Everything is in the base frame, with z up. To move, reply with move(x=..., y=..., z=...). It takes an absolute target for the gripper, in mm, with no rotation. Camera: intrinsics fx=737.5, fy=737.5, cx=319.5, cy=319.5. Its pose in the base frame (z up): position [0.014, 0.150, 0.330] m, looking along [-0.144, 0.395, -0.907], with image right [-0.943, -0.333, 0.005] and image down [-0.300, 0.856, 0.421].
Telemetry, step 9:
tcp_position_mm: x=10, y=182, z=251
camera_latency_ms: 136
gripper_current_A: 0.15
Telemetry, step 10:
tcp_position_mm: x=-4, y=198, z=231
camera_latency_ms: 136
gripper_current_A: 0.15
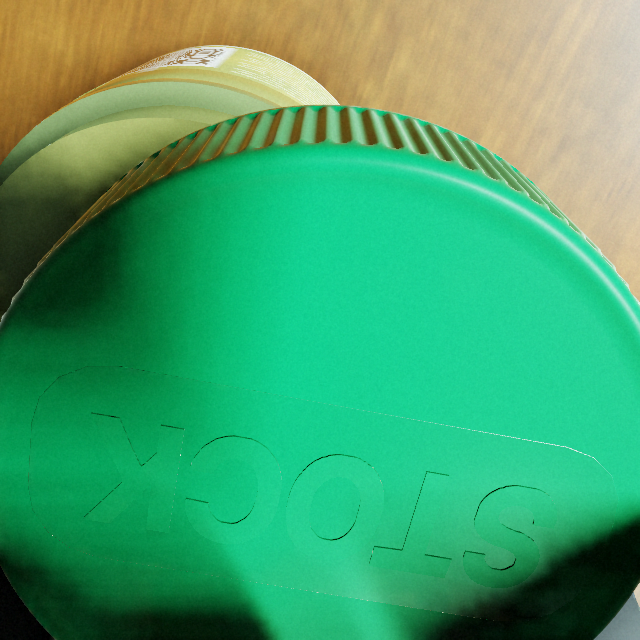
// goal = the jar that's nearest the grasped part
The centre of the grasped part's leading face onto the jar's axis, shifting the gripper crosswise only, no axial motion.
move(x=16, y=206, z=231)
